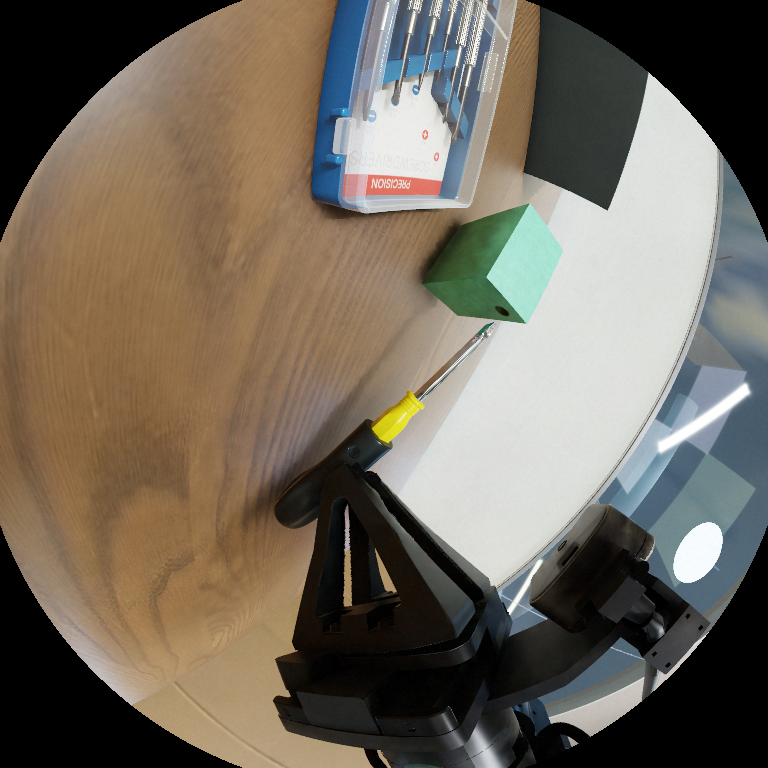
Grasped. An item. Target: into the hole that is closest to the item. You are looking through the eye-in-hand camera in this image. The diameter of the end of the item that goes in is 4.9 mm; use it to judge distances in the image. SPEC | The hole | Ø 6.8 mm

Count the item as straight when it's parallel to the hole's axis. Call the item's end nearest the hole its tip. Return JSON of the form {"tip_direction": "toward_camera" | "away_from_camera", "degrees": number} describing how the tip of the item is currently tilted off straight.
{"tip_direction": "toward_camera", "degrees": 5}
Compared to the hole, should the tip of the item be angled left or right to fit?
Left.
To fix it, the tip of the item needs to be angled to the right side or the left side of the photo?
It needs to be angled to the left side.
